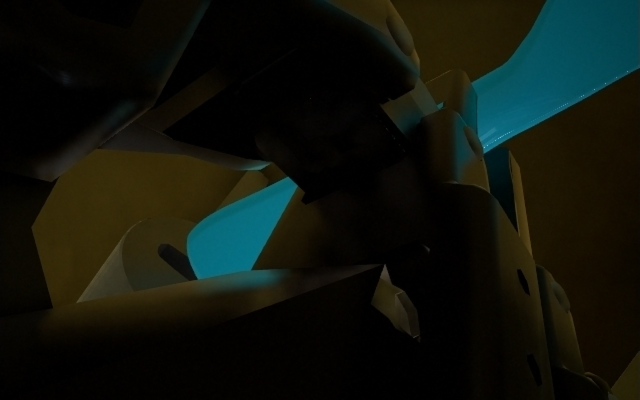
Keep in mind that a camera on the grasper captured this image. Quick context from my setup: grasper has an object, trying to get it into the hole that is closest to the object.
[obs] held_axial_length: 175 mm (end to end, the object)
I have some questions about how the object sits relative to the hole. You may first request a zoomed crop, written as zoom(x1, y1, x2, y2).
zoom(100, 180, 320, 400)
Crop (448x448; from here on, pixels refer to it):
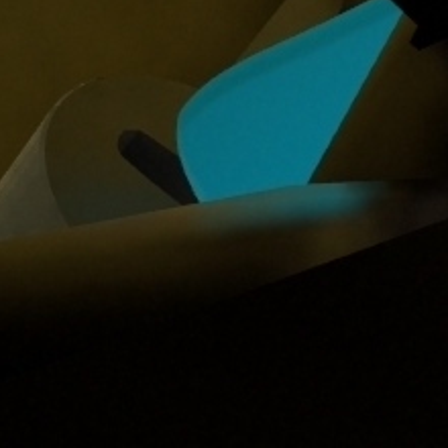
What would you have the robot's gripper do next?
Swing the object's tail end 18° left, pivoting on its leading end. Move the object 1.8 mm away from the camera. Then push it straight in.
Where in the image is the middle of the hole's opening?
[208, 199]
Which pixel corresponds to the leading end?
[207, 196]
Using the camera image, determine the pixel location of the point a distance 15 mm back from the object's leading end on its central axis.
[294, 147]
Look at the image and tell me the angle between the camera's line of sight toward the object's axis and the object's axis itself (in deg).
55
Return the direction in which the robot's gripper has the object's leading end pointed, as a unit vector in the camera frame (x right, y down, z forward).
[-0.82, 0.47, 0.34]
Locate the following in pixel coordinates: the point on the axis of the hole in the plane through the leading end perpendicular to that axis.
[214, 191]
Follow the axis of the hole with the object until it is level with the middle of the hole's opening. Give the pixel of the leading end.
[200, 204]
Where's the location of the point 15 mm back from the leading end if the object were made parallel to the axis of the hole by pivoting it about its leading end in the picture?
[269, 120]
